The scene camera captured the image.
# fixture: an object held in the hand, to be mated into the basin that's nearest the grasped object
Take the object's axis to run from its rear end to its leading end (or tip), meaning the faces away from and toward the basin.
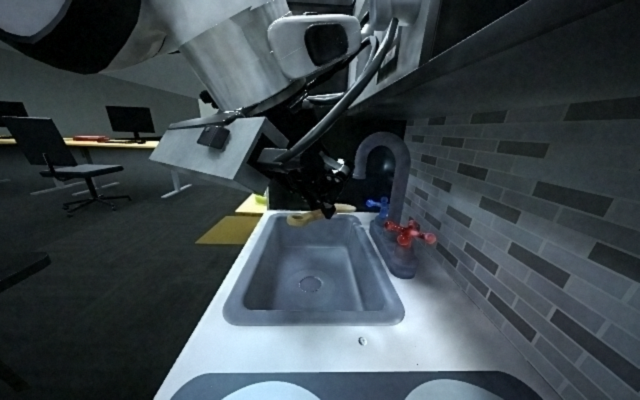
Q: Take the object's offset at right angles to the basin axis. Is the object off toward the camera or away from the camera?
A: away from the camera

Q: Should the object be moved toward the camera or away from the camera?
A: toward the camera

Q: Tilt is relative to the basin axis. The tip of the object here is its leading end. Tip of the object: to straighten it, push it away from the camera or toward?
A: Away

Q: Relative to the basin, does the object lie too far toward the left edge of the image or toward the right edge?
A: It lies too far toward the right edge.

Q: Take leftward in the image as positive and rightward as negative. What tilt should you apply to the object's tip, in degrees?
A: -4°

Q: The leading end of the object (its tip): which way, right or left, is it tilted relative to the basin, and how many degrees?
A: Left, 4°
